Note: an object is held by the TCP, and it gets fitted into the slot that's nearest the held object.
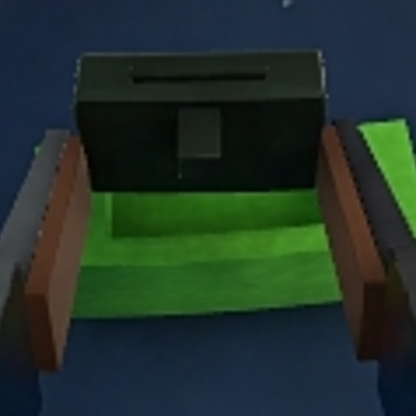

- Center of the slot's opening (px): (218, 195)
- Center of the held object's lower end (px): (203, 164)
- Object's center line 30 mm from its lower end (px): (199, 71)
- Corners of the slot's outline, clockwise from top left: (105, 166), (324, 150), (337, 222), (105, 239)
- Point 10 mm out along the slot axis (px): (217, 171)
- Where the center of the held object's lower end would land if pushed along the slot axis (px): (205, 202)
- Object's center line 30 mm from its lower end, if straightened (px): (198, 71)
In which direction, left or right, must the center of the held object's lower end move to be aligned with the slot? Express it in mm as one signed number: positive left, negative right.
-2.7
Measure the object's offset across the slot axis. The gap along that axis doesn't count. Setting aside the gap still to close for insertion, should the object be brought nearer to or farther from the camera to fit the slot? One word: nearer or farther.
farther
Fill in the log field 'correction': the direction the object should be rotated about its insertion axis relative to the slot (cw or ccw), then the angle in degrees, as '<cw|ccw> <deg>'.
ccw 3.5
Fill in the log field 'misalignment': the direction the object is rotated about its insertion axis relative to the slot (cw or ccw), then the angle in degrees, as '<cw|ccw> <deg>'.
cw 3.5
